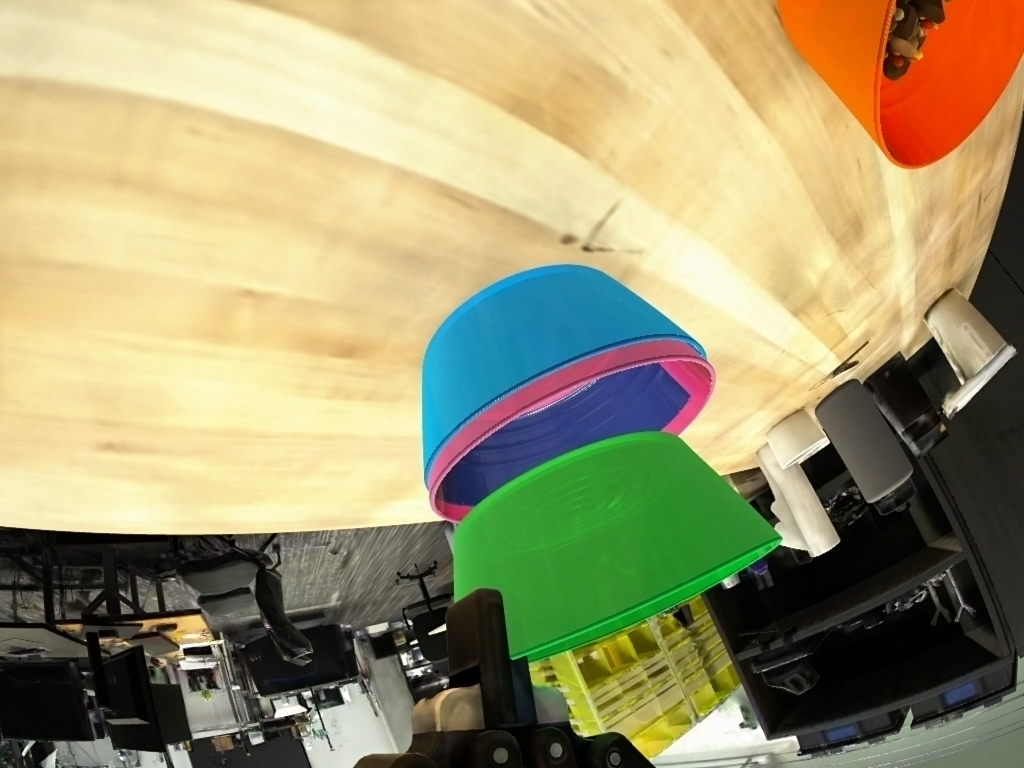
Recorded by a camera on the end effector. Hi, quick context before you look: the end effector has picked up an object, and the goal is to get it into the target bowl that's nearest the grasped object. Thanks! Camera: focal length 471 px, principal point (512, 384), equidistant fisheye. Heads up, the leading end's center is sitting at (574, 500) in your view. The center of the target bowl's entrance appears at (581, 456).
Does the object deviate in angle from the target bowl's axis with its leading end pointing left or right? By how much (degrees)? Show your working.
Leading end at (574, 500)
50 mm back along its center line: (626, 624)
If it were straight, that would be at (629, 622)
The difference has a component of 2.8 px left
At about 2.9 px/mm, that's 2.8 / 2.9 = 1.0 mm
Its tail end leans asin(1.0 / 50) = 1° that way, so its leading end points right
Answer: right, 1°
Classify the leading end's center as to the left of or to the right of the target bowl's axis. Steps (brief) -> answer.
Leading end at (574, 500), target bowl at (581, 456)
Gap along the axis ≈ 14.5 mm
Pushed straight in, it lands at (558, 467)
Its miss has a component of 25.0 px left
Scale that way ≈ 2.61 px/mm
Offset = 25.0 / 2.61 = 9.6 mm
Answer: left
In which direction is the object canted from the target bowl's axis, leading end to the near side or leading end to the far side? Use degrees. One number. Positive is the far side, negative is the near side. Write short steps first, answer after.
If it were straight, the object would be seen about 77° from end-on
It's seen about 72° from end-on
Its tail end leans 77 - 72 = 5° to the near side, so its leading end points to the far side
Answer: 5
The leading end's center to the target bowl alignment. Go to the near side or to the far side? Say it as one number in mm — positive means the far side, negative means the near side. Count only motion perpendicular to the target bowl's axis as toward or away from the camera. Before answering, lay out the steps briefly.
Leading end at (574, 500), target bowl at (581, 456)
Gap along the axis ≈ 14.5 mm
Pushed straight in, it lands at (558, 467)
Its miss has a component of 0.4 px to the far side
Scale that way ≈ 0.8 px/mm
Offset = 0.4 / 0.8 = 0.5 mm
Answer: -0.5
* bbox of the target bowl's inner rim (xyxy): [435, 361, 713, 522]
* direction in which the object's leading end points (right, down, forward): [-0.32, -0.76, 0.57]
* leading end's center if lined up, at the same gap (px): (597, 489)
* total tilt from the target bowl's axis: 5°
